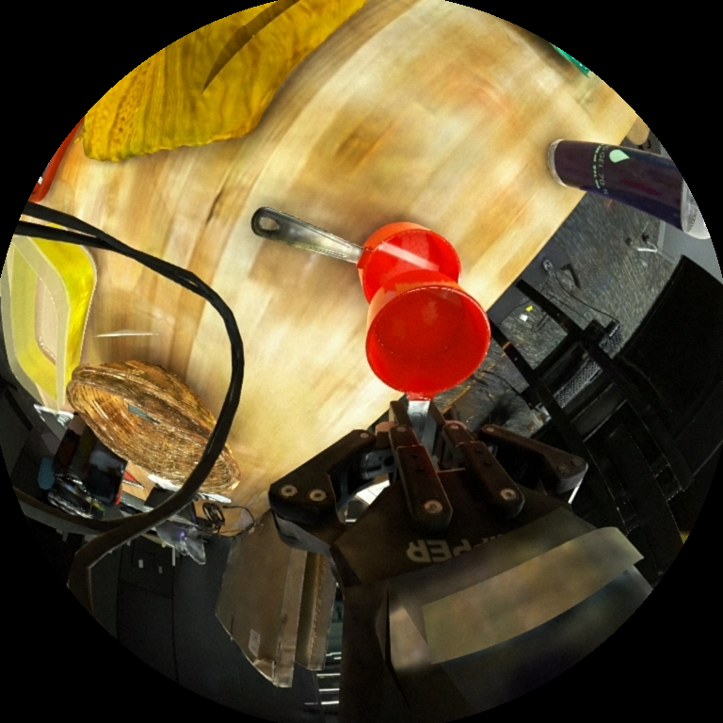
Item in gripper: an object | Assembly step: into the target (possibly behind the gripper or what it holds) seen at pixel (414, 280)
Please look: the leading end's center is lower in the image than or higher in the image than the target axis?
Lower
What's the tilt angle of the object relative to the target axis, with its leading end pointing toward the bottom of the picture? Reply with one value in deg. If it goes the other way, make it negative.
+5
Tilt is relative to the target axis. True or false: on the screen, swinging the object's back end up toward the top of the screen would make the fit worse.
True
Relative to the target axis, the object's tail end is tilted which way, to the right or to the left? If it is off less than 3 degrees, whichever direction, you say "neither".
Left
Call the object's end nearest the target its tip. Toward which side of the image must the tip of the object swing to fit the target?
Left
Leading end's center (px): (418, 318)
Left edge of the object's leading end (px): (367, 317)
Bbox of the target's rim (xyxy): [365, 232, 458, 321]
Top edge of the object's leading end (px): (424, 268)
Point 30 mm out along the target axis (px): (429, 299)
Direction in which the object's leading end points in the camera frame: [0.00, -0.58, 0.82]
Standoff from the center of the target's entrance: 37 mm
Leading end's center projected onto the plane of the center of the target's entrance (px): (402, 291)
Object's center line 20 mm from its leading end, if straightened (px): (430, 337)
